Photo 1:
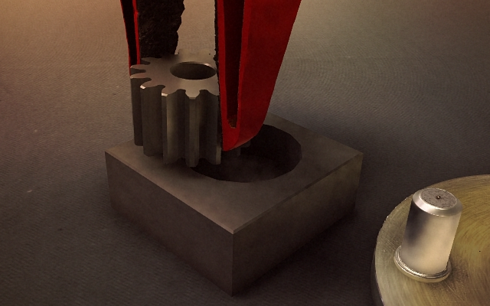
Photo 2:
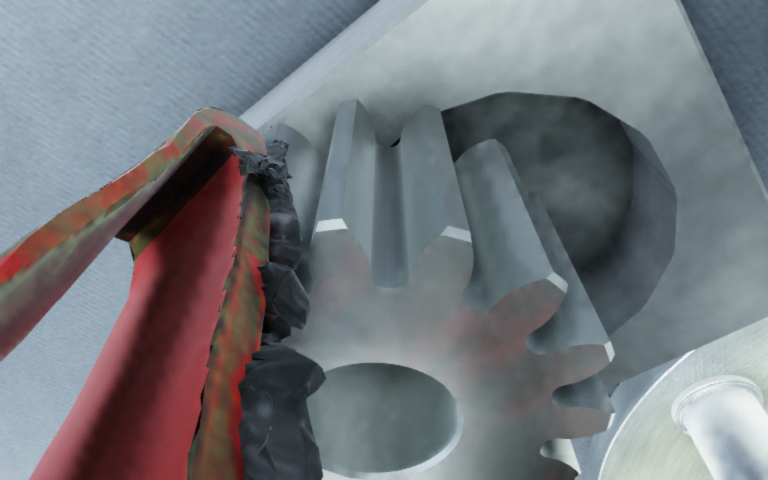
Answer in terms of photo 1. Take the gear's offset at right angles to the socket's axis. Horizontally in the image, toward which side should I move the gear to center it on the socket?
The right.

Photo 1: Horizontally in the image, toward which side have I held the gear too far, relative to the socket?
The left.

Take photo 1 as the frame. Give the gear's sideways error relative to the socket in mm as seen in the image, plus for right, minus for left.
-18 mm
